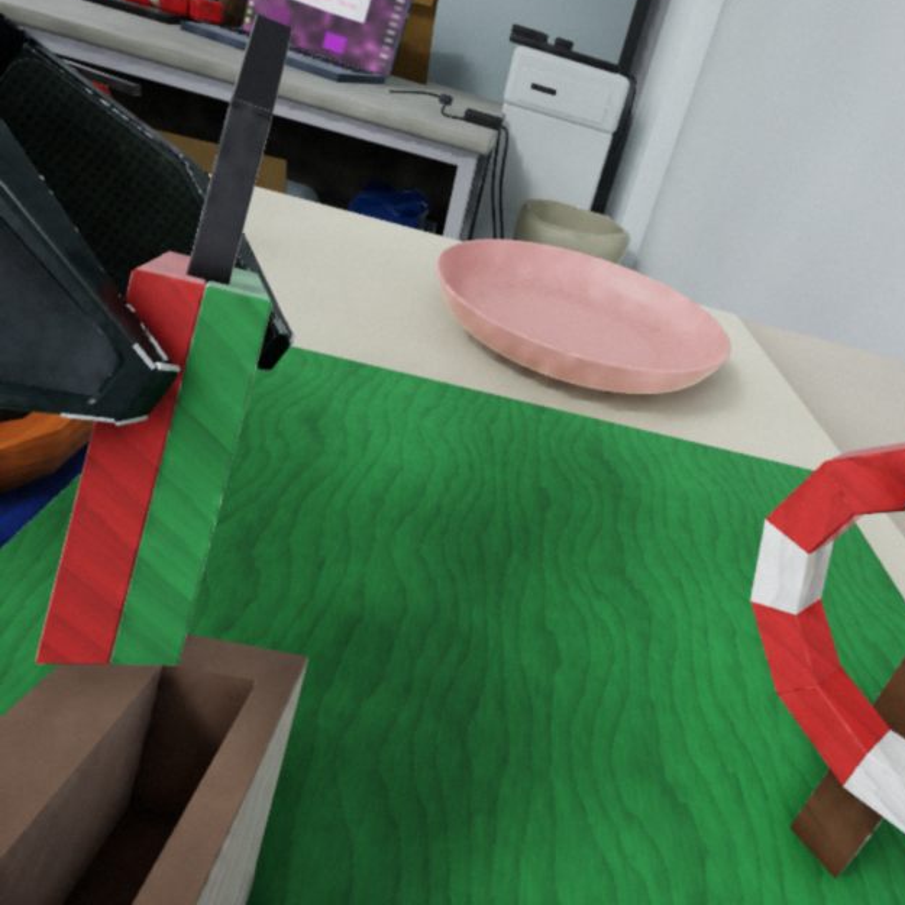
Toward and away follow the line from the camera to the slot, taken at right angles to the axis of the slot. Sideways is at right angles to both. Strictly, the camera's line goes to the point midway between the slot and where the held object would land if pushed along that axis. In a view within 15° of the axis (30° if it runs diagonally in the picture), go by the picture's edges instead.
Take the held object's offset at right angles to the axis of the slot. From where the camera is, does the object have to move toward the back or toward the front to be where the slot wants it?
front

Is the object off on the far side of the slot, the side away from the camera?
Yes

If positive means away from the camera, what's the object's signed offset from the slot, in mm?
+6 mm

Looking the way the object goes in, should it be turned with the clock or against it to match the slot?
With it

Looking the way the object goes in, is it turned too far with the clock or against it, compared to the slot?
Against it

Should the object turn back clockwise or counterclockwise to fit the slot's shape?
clockwise

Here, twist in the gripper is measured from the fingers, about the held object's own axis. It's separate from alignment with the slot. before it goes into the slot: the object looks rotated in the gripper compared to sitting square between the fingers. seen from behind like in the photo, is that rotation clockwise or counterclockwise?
counterclockwise

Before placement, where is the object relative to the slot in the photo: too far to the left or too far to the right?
It's too far to the left.
